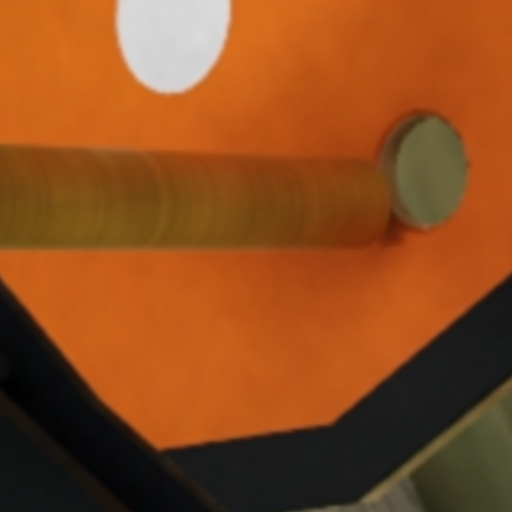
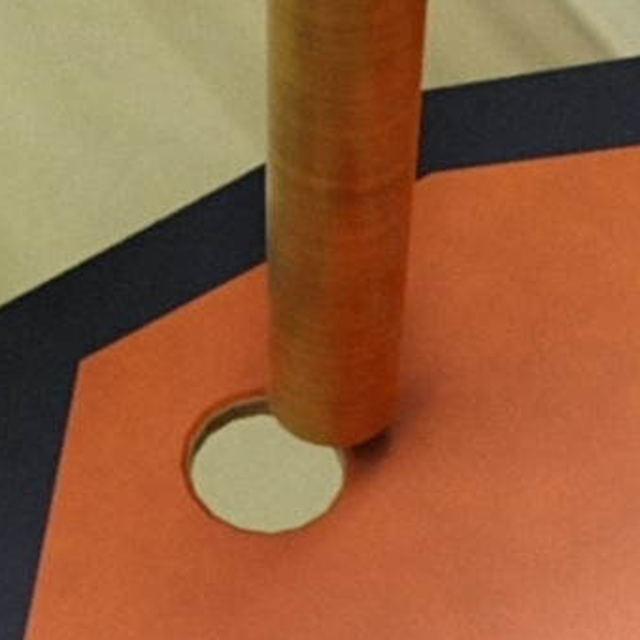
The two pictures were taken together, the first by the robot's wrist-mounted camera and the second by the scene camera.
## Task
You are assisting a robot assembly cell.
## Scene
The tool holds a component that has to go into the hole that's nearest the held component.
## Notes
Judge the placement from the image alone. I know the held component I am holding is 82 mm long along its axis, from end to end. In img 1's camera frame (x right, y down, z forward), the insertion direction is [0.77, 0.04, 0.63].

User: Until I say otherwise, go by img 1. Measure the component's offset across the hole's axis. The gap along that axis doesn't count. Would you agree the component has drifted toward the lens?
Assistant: No
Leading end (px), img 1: (366, 203)
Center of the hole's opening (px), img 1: (419, 171)
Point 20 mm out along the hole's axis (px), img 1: (257, 165)
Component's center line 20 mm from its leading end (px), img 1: (203, 200)
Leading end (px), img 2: (332, 404)
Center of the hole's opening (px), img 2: (267, 460)
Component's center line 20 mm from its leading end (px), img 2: (338, 217)
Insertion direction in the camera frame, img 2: [0.14, 0.53, 0.83]
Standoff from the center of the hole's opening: 2 mm
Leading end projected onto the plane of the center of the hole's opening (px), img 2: (331, 424)
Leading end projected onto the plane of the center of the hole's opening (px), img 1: (385, 204)
